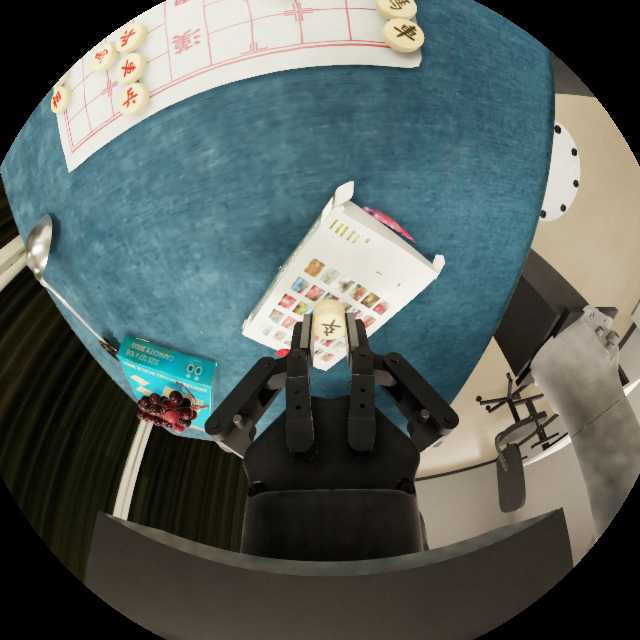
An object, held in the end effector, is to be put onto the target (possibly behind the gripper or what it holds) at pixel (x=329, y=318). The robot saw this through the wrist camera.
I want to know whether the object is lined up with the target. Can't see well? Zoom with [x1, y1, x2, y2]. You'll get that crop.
[280, 260, 380, 360]
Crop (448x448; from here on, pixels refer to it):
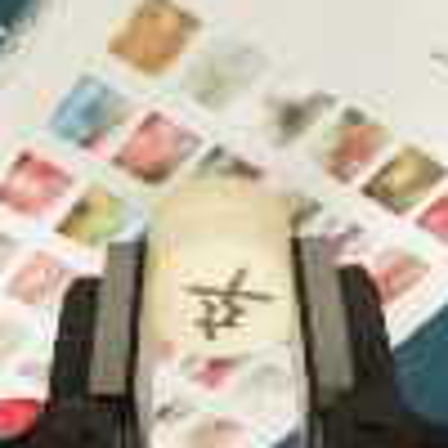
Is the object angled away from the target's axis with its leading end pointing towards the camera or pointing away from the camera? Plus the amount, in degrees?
Away, 5 degrees
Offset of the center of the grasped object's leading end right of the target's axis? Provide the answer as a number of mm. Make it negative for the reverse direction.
0
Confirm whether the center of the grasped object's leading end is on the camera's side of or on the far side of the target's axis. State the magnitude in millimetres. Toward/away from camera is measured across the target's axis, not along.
Camera's side, 1 mm
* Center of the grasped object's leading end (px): (219, 268)
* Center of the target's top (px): (220, 262)
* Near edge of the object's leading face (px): (218, 207)
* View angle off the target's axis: 42 degrees
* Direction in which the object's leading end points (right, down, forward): [0.02, -0.60, 0.80]
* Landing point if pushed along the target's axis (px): (219, 260)
